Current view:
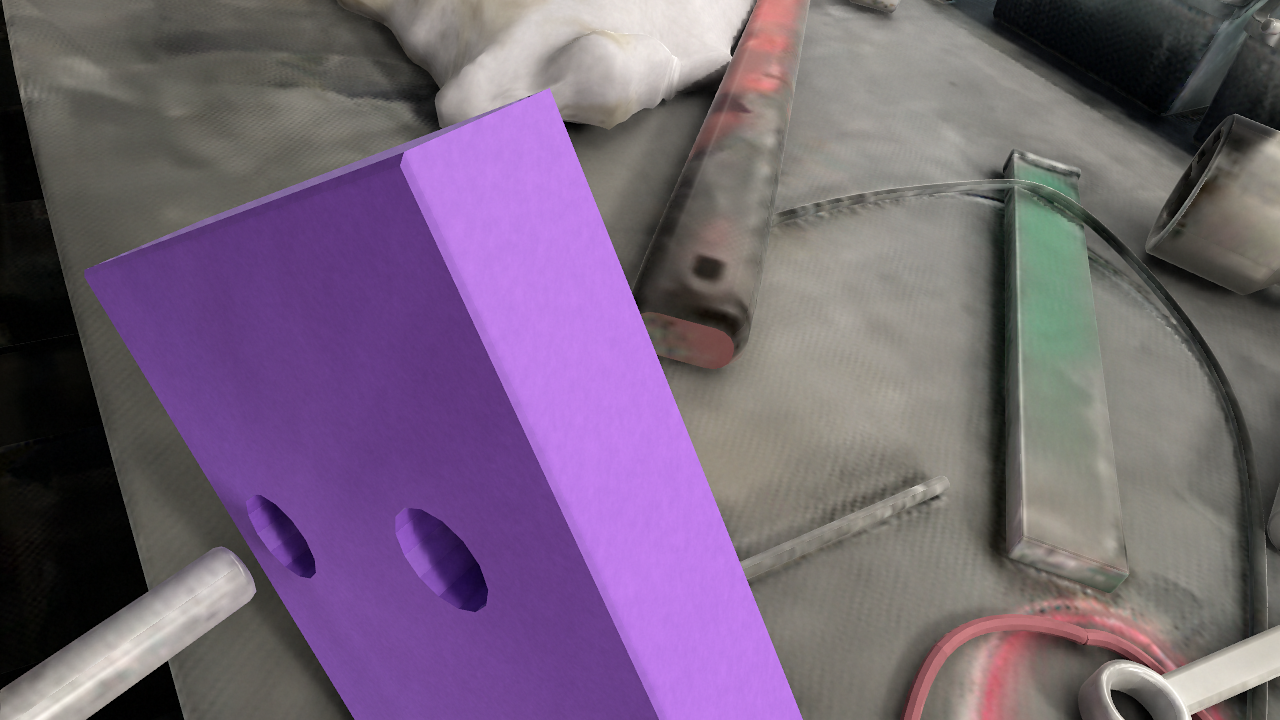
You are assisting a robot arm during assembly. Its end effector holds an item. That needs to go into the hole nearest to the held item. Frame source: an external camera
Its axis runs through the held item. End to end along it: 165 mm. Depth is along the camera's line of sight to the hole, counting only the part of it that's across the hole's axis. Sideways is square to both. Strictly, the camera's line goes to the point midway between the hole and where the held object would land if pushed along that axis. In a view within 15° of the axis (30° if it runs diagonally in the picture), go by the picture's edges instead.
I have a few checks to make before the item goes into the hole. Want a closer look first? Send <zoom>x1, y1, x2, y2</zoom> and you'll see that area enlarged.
<zoom>0, 340, 380, 720</zoom>
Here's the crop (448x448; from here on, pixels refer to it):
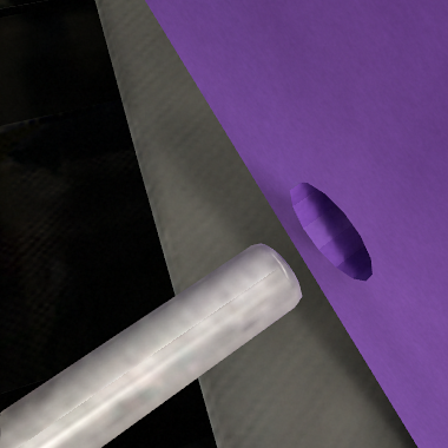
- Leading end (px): (283, 269)
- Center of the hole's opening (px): (330, 232)
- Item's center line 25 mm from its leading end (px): (75, 411)
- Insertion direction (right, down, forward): [0.57, -0.48, 0.67]
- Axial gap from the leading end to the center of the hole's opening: 6.0 mm
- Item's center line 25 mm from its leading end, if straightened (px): (81, 417)
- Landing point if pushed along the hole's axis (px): (324, 239)
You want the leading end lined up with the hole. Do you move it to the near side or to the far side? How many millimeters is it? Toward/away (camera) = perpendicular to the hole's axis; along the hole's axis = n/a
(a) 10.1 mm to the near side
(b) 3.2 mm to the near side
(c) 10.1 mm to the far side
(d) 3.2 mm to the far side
b
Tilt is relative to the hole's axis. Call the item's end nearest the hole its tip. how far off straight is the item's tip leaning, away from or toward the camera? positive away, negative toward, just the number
-3°
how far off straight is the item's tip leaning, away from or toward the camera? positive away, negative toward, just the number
-3°
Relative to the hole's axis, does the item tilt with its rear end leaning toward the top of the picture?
Yes
